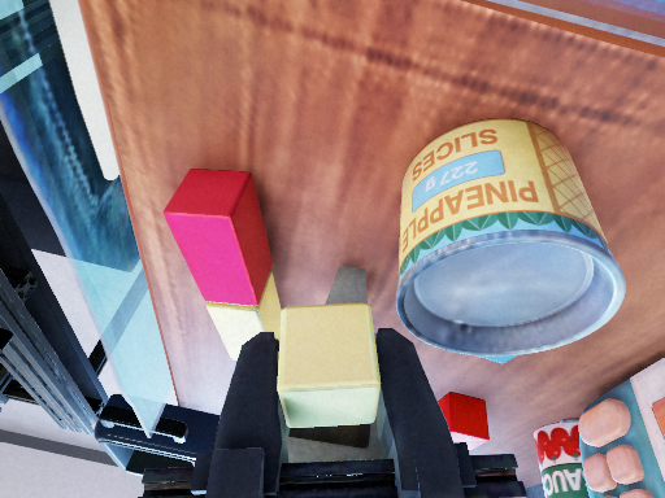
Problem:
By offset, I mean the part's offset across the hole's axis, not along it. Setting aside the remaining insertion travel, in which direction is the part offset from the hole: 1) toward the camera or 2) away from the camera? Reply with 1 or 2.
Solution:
1

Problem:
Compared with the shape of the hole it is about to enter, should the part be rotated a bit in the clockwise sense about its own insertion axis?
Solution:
Yes

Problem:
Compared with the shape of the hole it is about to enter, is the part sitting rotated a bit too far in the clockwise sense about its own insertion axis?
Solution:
No

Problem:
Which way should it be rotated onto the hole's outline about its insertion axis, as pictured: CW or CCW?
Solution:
CW
